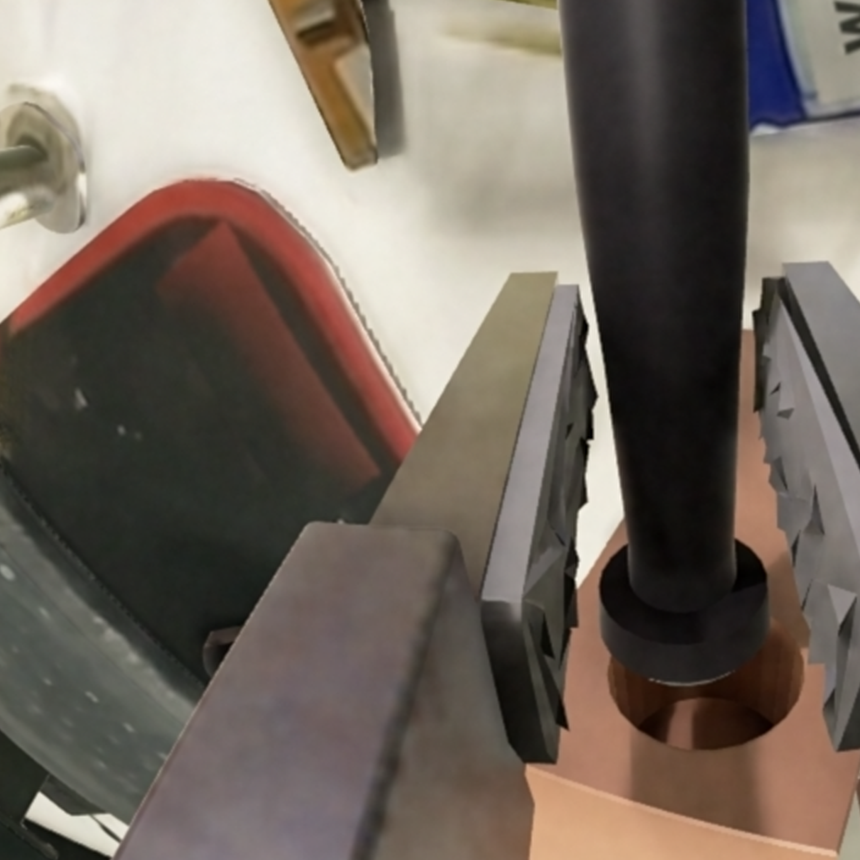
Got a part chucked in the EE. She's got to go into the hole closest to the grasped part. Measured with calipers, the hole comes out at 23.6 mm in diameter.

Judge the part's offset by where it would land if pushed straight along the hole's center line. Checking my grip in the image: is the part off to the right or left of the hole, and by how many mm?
Left, 2.3 mm
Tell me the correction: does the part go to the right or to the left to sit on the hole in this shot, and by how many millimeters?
To the right, 2.3 millimeters
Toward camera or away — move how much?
0.7 mm away from the camera.
